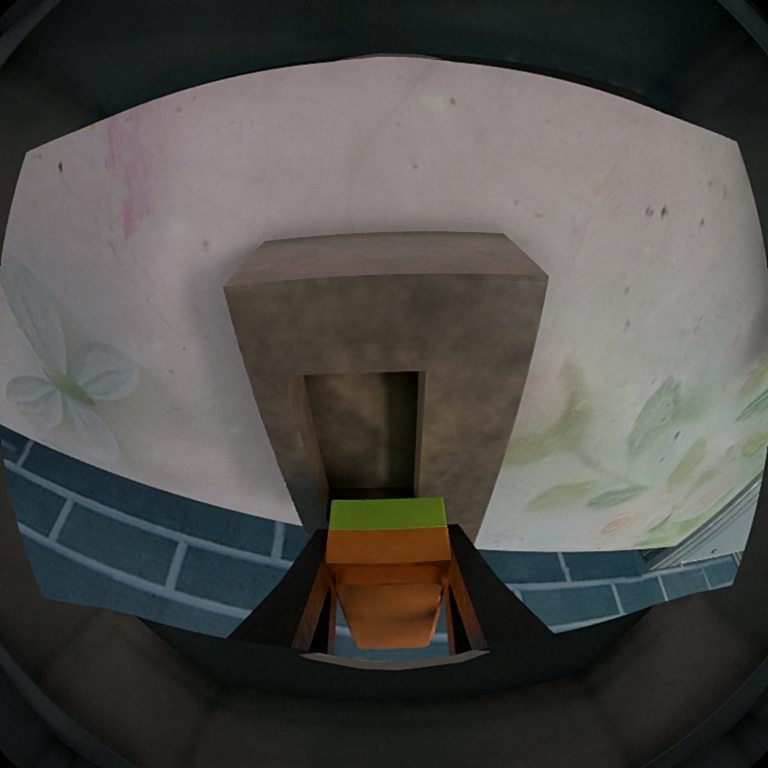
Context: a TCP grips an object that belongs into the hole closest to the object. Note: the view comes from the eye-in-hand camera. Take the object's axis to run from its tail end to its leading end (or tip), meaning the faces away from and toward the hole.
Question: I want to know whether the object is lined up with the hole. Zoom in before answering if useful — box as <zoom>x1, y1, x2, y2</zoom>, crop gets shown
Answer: <zoom>160, 270, 540, 650</zoom>
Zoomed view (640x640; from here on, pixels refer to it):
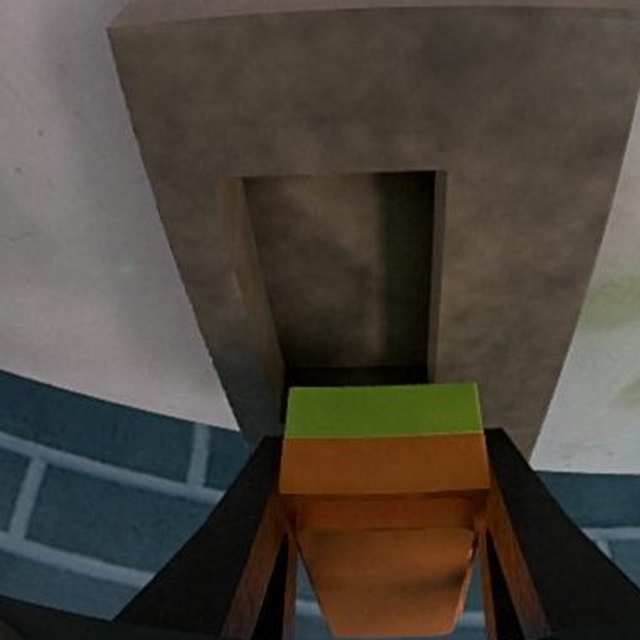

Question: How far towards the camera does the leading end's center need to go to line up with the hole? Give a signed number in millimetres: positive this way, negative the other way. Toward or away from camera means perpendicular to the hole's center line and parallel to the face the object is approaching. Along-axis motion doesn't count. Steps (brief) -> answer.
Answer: Leading end at [387, 482], hole at [343, 327]
Gap along the axis ≈ 11.8 mm
Pushed straight in, it lands at [386, 432]
Its miss has a component of 103.2 px farther from the camera
Scale that way ≈ 2.89 px/mm
Offset = 103.2 / 2.89 = 35.7 mm
So: 35.7

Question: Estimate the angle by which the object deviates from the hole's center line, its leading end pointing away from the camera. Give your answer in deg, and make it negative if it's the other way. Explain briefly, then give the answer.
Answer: Leading end at [387, 482]
20 mm back along its center line: [389, 572]
If it were straight, that would be at [389, 576]
The difference has a component of 2.9 px closer to the camera
At about 1.41 px/mm, that's 2.9 / 1.41 = 2.1 mm
Its tail end leans asin(2.1 / 20) = 6° that way, so its leading end points farther from the camera
So: 6
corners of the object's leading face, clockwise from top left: [289, 387], [476, 381], [454, 542], [326, 545]
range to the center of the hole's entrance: 10.3 cm
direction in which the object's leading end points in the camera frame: [-0.01, -0.54, 0.84]
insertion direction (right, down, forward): [-0.01, -0.63, 0.78]
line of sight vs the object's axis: 60 degrees
